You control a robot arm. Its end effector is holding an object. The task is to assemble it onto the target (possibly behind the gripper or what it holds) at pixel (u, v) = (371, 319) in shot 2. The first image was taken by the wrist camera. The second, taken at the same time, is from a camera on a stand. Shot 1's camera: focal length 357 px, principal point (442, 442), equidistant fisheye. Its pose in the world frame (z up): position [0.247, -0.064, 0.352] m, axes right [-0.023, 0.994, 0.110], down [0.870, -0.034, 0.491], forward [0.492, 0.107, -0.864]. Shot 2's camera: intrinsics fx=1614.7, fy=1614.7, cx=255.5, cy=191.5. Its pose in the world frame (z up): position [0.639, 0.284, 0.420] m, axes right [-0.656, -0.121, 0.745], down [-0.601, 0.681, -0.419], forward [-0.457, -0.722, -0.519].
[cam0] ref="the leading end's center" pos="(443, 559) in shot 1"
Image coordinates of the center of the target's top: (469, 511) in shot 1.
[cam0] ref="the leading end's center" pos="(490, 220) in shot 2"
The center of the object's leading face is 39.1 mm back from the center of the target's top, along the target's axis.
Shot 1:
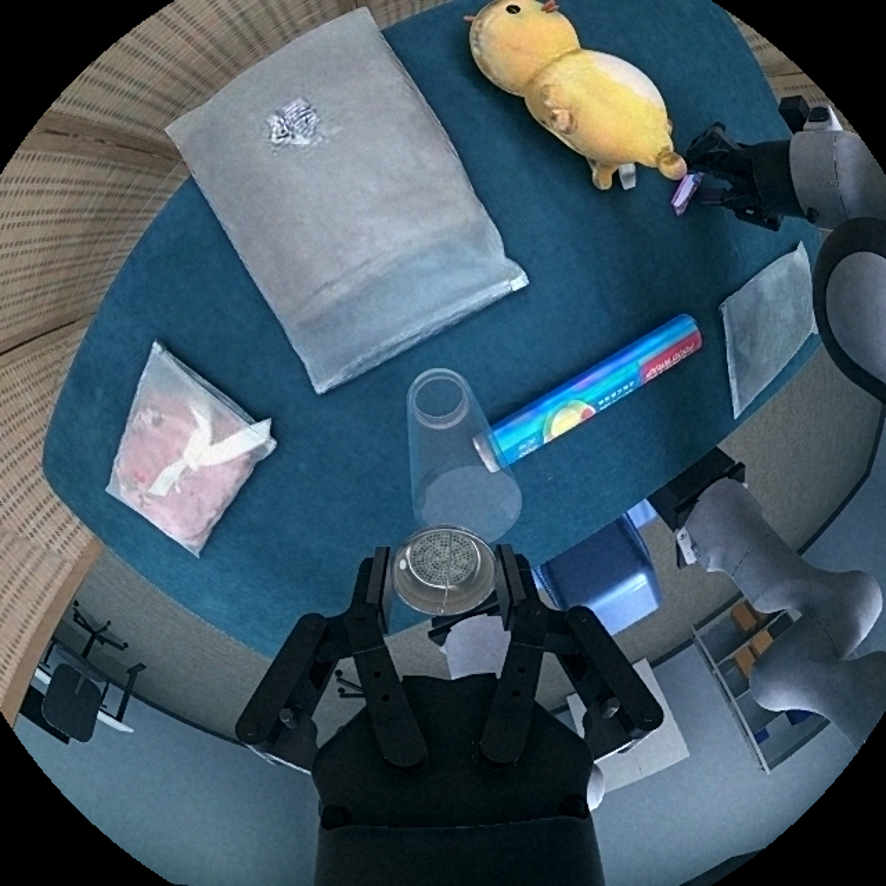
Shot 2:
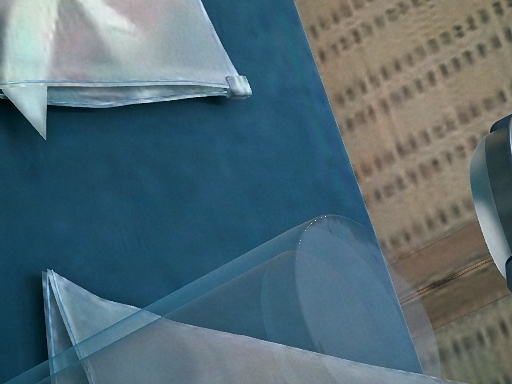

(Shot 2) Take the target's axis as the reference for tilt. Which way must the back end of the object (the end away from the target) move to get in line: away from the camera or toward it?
Toward it
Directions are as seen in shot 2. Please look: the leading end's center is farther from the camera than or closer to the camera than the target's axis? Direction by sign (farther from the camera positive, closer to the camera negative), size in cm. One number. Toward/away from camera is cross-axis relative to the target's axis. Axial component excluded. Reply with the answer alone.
1.73
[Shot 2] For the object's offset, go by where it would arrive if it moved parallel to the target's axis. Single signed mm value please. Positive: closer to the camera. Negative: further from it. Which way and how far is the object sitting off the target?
-17.3
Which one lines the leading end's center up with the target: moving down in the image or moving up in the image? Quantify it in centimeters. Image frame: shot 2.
Down, 1.03 cm
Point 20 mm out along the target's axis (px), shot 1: (475, 534)
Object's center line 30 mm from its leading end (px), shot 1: (445, 595)
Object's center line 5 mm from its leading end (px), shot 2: (507, 215)
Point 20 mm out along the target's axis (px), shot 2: (427, 292)
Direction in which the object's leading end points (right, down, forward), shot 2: [-0.91, 0.29, 0.31]
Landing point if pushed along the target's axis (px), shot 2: (381, 274)
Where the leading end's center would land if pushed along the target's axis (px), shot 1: (435, 510)
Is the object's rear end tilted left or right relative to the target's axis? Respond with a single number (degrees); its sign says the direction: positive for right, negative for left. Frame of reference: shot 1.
-1
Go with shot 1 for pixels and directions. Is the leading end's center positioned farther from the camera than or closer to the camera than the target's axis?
Closer
